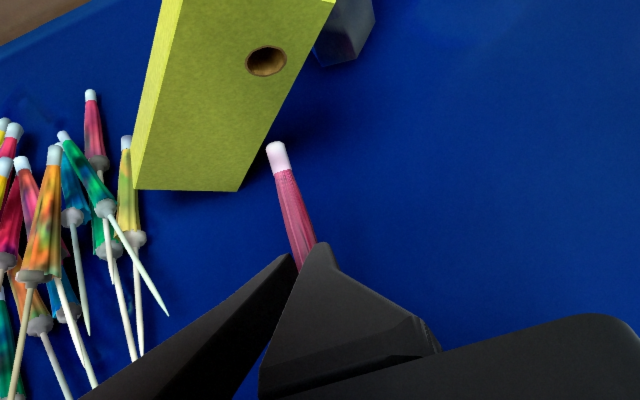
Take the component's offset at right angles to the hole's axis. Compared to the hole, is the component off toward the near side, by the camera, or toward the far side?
Toward the far side, 4.4 mm.

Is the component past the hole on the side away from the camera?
Yes

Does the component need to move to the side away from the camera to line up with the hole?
No

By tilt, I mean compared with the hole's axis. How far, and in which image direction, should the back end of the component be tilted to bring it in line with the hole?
3° to the left

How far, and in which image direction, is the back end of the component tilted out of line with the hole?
3° to the right

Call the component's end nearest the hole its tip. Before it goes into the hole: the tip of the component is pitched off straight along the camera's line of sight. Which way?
Toward the lens

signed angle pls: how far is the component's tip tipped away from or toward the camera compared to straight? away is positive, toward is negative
-20°

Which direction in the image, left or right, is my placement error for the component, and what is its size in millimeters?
Left, 3.1 mm

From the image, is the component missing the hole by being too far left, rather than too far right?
Yes
